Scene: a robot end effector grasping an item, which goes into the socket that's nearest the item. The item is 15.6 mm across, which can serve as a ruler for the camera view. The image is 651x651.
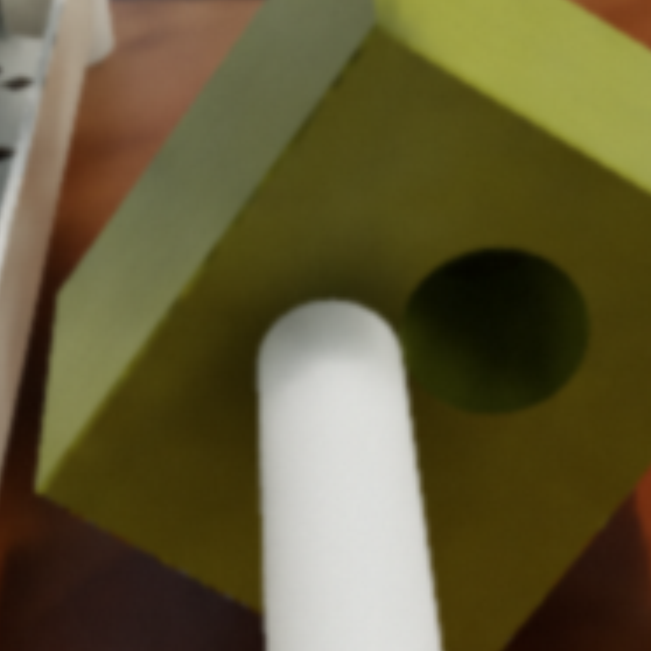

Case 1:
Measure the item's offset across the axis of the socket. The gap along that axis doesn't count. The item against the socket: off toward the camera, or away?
toward the camera

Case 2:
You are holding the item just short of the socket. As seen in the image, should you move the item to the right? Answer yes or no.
Yes

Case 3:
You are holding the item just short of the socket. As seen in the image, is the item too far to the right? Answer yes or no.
No

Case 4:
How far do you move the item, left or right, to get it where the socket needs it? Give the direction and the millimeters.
18 mm right

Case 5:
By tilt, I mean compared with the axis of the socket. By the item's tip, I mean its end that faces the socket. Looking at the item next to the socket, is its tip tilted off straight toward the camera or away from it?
Its tip is tilted off away from the camera.

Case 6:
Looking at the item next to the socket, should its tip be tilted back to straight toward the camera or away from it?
Its tip should be tilted back toward the camera.

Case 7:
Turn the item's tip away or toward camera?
toward
